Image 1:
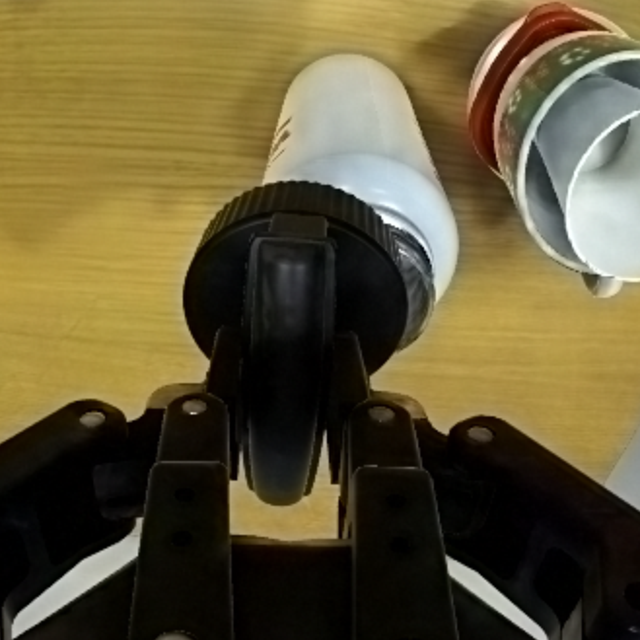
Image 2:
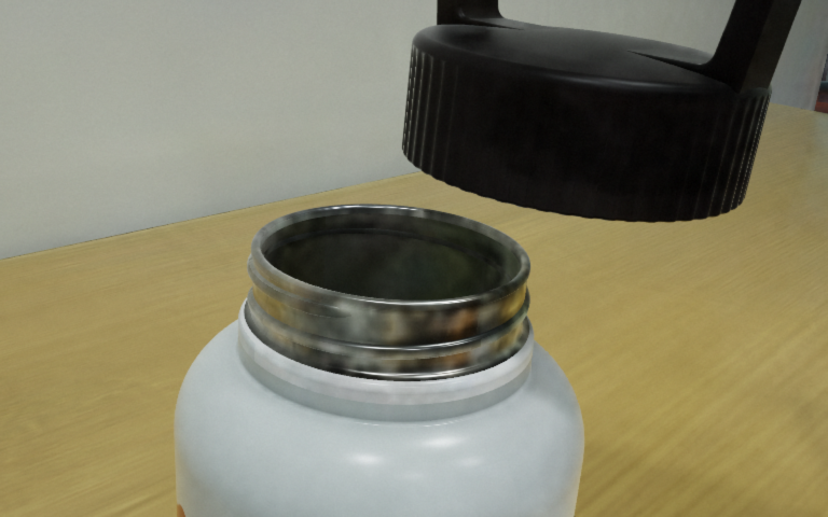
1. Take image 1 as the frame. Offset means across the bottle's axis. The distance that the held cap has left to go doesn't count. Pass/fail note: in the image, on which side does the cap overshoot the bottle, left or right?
Left
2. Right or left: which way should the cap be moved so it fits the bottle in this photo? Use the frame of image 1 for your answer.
right
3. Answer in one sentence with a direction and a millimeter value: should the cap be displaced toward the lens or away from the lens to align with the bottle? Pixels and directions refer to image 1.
It should be displaced 26.9 mm away from the lens.
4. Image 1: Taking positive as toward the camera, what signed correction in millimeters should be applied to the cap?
-26.9 mm
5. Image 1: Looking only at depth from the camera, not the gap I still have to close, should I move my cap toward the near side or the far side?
Toward the far side.
